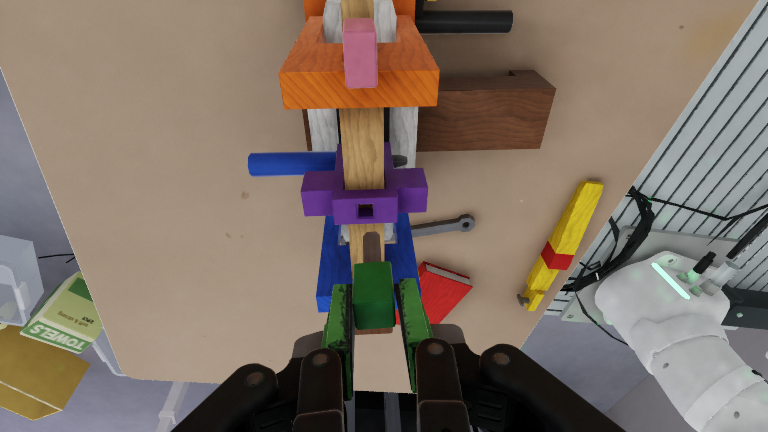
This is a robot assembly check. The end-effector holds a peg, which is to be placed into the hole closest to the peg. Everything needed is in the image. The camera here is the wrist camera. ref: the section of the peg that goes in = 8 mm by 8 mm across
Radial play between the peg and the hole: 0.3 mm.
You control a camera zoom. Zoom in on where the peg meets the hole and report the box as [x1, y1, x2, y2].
[290, 150, 420, 280]
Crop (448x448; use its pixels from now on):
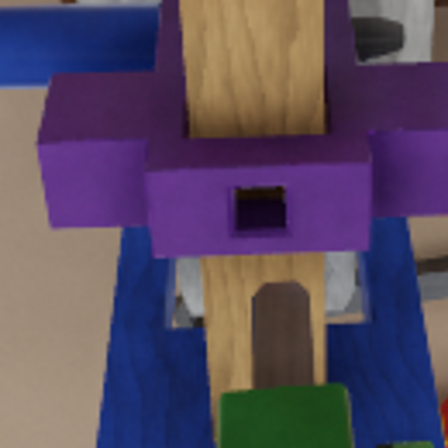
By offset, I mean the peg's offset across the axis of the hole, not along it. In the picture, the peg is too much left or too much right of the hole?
Too much right
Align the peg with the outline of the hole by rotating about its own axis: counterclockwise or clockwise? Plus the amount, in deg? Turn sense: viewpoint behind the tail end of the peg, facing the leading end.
clockwise, 3.0°
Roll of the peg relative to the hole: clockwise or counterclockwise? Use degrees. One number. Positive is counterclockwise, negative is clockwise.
+3.0
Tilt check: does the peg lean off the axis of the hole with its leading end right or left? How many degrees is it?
right, 0.1°
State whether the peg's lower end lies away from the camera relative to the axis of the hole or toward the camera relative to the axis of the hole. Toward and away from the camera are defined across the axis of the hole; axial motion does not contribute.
toward
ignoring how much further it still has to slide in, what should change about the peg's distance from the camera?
make it farther
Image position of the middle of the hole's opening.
(259,211)
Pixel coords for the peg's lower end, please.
(281,295)
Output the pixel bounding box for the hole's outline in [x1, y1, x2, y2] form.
[229, 187, 289, 235]
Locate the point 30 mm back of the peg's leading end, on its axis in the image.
(287,438)
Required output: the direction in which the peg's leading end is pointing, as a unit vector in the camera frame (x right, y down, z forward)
[-0.05, -0.55, 0.83]
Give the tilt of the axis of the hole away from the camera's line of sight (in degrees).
36.7°
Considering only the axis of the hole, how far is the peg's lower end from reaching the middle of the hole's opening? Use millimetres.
27.3 mm
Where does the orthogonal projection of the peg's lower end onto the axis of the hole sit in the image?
(262,324)
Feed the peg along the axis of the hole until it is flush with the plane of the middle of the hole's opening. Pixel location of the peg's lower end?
(277,184)
